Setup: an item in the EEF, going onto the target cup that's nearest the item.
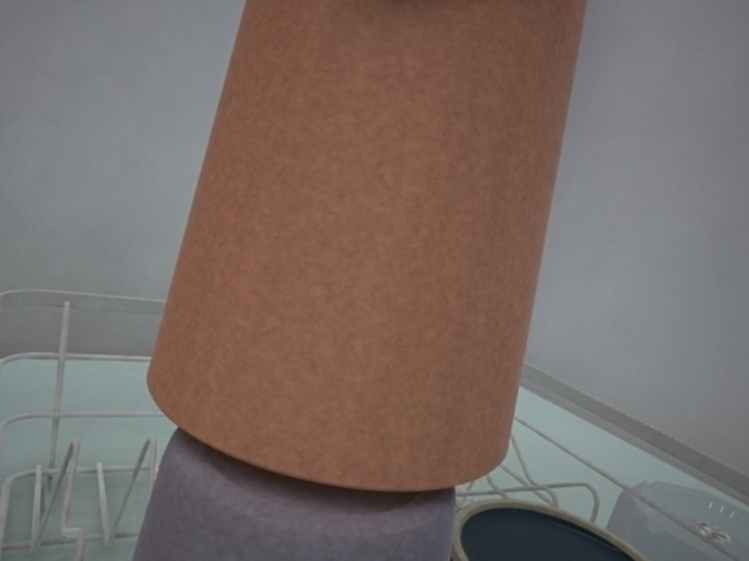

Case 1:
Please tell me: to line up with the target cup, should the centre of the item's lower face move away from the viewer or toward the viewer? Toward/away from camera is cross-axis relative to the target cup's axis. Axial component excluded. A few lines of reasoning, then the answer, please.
Leading end at (333, 394), target cup at (318, 447)
Gap along the axis ≈ 4.3 mm
Pushed straight on, it lands at (329, 410)
Its miss has a component of 37.9 px away from the viewer
Scale that way ≈ 1.78 px/mm
Offset = 37.9 / 1.78 = 21.3 mm
Answer: toward
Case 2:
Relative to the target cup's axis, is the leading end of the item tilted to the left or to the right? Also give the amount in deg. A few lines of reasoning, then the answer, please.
Leading end at (333, 394)
50 mm back along its center line: (376, 195)
If it were straight, that would be at (375, 195)
The difference has a component of 1.4 px to the right
At about 4.25 px/mm, that's 1.4 / 4.25 = 0.3 mm
Its tail end leans asin(0.3 / 50) = 0° that way
Answer: 0°
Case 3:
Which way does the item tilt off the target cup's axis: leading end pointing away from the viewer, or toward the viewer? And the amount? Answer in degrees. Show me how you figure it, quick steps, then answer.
If it were straight, the item would be seen about 70° from end-on
It's seen about 69° from end-on
Its tail end leans 70 - 69 = 1° toward the viewer, so its leading end points away from the viewer
Answer: 1° away
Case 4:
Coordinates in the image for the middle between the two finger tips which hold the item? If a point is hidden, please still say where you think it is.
(468, 27)
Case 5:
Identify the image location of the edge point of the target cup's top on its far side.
(329, 397)
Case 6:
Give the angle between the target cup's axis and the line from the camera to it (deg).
65
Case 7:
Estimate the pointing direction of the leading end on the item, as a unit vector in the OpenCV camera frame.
[-0.22, 0.96, 0.15]
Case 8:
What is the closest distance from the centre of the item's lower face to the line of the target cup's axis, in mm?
21.4
